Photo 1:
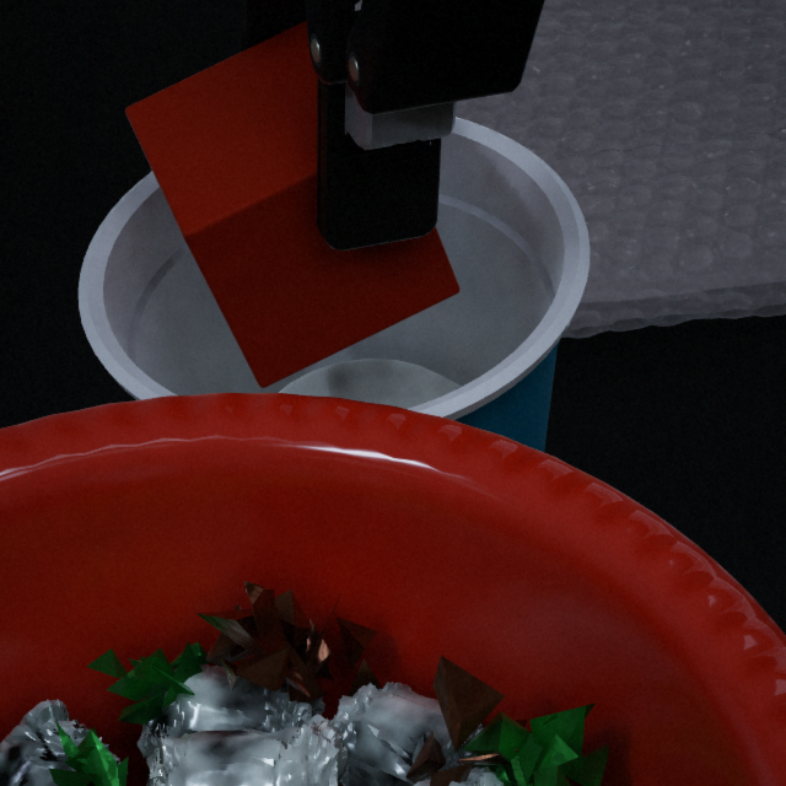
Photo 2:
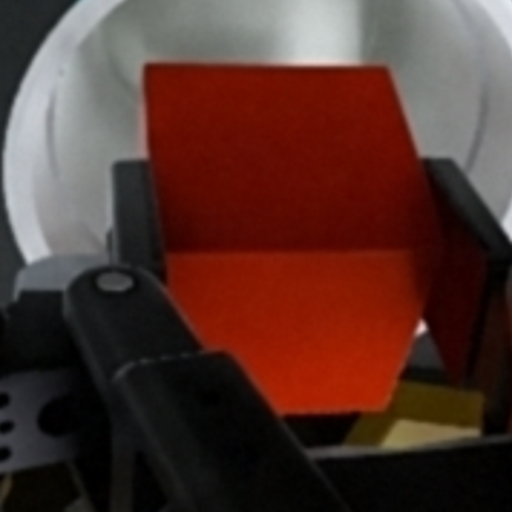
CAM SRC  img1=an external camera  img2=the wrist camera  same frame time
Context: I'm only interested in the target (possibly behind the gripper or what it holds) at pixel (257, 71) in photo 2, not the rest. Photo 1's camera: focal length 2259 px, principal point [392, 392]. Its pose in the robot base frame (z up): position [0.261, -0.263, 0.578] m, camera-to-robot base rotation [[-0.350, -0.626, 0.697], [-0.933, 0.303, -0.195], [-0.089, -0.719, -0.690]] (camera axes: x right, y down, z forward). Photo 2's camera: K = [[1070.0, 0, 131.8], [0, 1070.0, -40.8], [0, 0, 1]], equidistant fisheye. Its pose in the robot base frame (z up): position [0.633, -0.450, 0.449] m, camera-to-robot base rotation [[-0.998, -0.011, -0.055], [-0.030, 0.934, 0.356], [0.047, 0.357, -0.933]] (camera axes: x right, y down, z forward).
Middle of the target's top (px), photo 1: [358, 402]
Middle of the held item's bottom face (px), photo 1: [327, 276]
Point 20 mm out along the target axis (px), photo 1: [348, 332]
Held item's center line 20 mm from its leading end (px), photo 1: [295, 207]
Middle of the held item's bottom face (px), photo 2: [253, 154]
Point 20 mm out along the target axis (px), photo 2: [273, 117]
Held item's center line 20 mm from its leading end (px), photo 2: [266, 233]
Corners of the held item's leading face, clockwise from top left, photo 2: [142, 59], [389, 63], [345, 232], [129, 232]
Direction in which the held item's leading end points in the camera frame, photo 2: [-0.03, -0.55, 0.84]
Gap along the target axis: 31 mm
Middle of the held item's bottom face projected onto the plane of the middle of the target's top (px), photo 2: [231, 77]
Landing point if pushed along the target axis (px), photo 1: [343, 388]
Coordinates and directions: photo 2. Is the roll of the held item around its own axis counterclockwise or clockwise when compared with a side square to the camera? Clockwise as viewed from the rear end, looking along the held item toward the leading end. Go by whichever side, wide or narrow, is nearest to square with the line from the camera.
Clockwise
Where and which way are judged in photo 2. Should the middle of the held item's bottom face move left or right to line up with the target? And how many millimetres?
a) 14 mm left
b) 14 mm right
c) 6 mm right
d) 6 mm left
c
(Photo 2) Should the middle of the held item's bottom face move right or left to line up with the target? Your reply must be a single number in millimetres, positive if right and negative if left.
6
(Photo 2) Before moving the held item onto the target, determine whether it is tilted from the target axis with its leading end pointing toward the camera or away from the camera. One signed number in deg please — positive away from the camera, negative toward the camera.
-11.3
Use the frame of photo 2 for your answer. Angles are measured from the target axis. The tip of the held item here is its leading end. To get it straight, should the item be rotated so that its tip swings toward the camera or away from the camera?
Away from the camera
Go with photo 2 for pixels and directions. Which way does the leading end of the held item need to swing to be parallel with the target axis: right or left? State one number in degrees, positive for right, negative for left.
-4.7
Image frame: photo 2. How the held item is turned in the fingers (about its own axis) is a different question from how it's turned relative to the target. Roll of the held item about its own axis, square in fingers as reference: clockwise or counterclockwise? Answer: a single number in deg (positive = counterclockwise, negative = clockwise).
-0.7
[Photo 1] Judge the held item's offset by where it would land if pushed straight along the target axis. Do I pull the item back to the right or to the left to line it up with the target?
right
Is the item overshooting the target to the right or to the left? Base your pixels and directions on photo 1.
left
